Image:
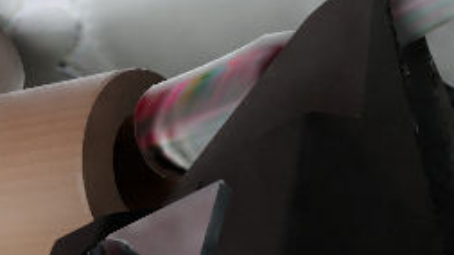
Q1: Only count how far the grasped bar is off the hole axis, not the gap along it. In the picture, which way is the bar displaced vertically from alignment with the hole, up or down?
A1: Up
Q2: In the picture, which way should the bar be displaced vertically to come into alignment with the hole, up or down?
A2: Down
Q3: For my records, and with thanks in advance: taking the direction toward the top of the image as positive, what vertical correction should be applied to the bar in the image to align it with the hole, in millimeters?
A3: -3 mm
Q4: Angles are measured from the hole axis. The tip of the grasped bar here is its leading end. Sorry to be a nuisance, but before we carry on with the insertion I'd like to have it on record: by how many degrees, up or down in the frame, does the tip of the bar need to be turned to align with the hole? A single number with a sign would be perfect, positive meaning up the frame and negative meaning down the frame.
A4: +13°
